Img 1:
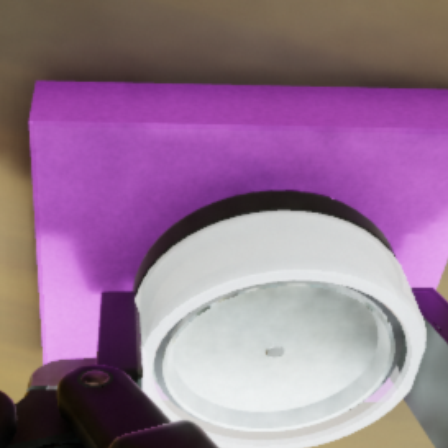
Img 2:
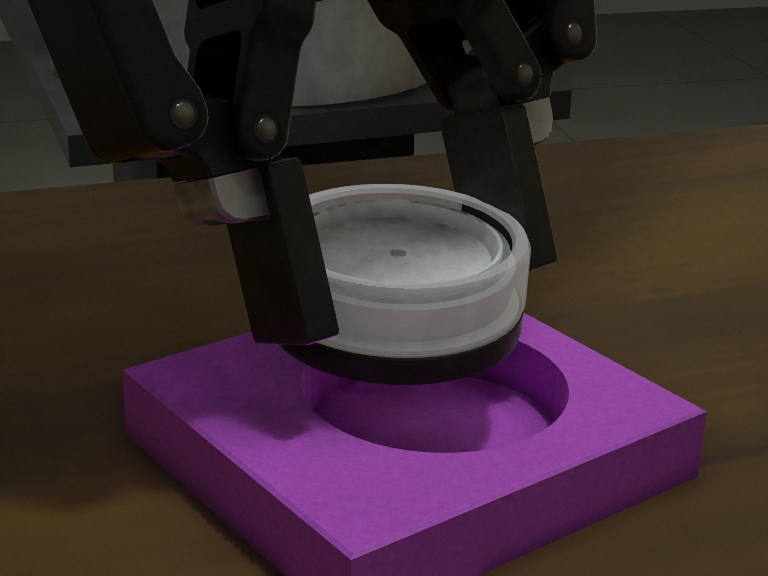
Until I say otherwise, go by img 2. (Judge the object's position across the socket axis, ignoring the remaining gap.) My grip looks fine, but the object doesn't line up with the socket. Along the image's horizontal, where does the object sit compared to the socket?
To the left of it.
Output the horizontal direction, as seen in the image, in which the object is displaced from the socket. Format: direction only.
left
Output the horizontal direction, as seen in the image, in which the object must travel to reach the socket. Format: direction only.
right
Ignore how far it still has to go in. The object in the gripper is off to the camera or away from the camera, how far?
Away from the camera, 6.2 mm.
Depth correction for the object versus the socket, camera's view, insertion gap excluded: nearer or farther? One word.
nearer
